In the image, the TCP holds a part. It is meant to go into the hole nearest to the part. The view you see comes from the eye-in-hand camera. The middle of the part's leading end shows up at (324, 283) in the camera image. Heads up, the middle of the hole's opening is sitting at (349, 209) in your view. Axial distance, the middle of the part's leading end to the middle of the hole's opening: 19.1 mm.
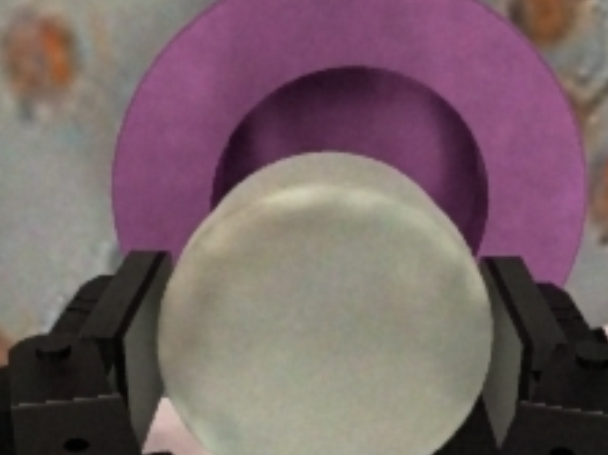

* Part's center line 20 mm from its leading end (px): (322, 328)
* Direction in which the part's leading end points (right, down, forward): [0.02, -0.15, 0.99]
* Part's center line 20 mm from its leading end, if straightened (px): (321, 331)
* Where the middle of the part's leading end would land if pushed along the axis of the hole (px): (327, 245)
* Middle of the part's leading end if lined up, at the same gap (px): (349, 243)

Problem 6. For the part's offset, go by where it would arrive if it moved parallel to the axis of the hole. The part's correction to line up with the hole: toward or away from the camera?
Toward

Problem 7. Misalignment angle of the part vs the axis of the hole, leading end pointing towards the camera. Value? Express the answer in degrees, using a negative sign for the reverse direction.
-1

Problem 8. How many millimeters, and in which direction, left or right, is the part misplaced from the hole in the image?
4 mm, left

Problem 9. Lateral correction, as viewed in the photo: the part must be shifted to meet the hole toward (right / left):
Right
